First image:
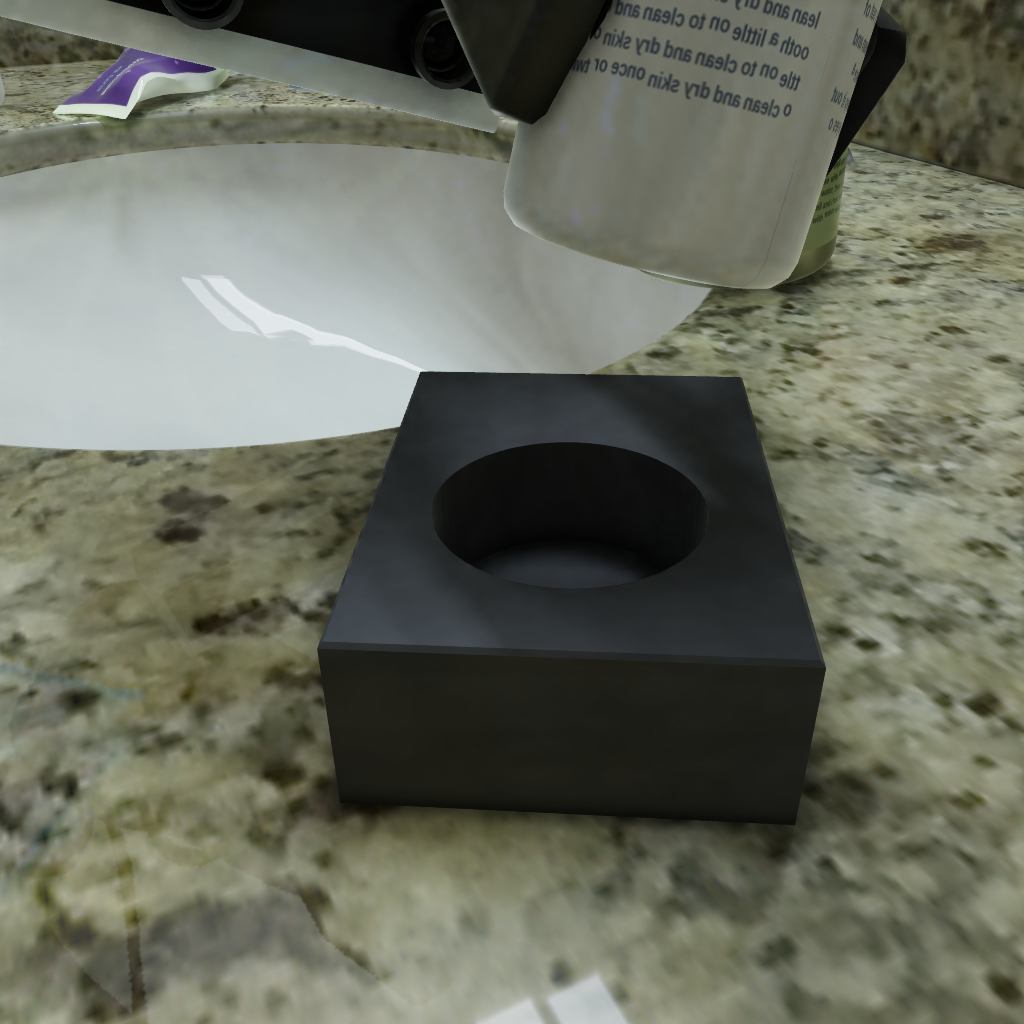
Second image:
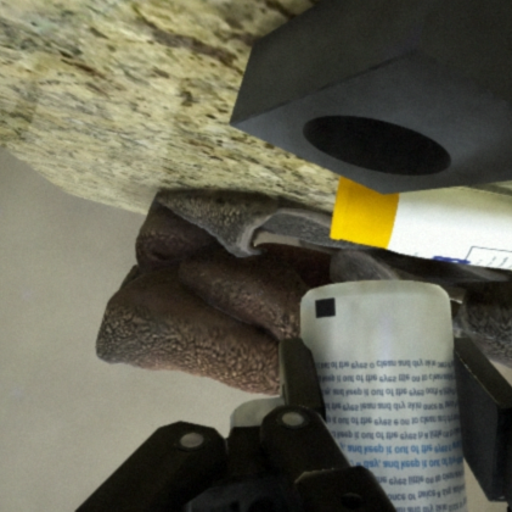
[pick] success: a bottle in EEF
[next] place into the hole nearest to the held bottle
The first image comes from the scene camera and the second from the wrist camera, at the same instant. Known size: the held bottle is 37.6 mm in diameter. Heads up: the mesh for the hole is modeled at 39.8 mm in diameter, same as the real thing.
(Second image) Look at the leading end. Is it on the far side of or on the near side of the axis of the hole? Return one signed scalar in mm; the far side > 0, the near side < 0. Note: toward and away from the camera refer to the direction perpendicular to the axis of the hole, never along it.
3.0
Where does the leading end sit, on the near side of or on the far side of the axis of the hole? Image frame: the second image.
Far side
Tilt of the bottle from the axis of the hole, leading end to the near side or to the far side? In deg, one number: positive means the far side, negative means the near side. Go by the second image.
1
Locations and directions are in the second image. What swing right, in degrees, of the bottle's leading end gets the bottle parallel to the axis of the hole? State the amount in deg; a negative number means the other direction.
17
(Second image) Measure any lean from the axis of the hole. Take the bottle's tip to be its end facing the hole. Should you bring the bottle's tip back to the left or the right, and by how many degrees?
The right, 17°
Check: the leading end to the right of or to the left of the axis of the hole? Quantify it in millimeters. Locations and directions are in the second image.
Right, 8.3 mm
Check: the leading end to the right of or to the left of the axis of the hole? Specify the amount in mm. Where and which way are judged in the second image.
Right, 8.3 mm
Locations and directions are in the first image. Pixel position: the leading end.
[641, 256]
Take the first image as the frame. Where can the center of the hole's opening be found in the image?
[569, 506]
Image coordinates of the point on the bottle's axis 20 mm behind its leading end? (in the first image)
[685, 89]
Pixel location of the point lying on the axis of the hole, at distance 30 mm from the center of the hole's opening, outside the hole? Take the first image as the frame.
[572, 308]
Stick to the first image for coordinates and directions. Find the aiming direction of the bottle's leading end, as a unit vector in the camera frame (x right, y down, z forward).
[-0.22, 0.91, 0.36]
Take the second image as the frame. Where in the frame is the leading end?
[372, 288]
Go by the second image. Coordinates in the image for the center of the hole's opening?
[374, 147]
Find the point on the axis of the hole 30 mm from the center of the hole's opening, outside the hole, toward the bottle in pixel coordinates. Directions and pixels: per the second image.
[347, 256]
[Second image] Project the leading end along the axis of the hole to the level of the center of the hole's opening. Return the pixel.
[405, 158]
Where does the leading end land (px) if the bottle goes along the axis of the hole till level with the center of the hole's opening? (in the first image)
[627, 499]
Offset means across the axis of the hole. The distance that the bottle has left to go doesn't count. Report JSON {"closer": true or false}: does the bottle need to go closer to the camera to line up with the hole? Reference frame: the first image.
{"closer": true}
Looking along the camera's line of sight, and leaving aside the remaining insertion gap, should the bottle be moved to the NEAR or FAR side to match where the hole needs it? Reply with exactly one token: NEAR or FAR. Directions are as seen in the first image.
NEAR
